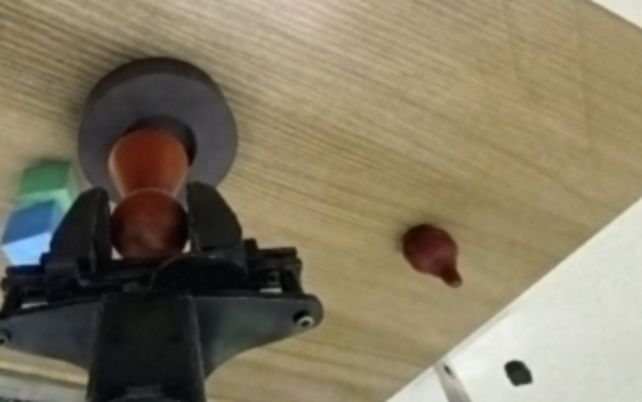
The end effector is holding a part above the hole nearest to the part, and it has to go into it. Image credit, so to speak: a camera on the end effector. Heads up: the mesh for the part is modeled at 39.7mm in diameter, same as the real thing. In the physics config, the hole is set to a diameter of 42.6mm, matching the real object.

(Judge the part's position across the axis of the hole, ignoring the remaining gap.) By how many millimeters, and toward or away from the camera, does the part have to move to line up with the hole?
4.9 mm away from the camera.
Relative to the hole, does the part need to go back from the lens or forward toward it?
Back from the lens, 4.9 mm.
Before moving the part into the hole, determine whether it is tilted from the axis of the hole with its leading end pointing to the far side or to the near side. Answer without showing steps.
far side
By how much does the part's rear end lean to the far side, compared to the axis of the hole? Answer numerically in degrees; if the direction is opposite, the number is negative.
-6
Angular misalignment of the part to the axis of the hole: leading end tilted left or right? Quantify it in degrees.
3 degrees right
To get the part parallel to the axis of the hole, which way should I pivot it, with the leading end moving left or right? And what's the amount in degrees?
3 degrees left
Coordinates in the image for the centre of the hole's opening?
(158, 150)
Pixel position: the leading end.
(148, 164)
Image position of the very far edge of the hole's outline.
(162, 182)
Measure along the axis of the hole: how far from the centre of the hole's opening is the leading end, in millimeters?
20.5 mm
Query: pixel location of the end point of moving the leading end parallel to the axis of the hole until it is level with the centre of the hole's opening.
(145, 144)
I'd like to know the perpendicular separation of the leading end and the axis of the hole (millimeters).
7.8
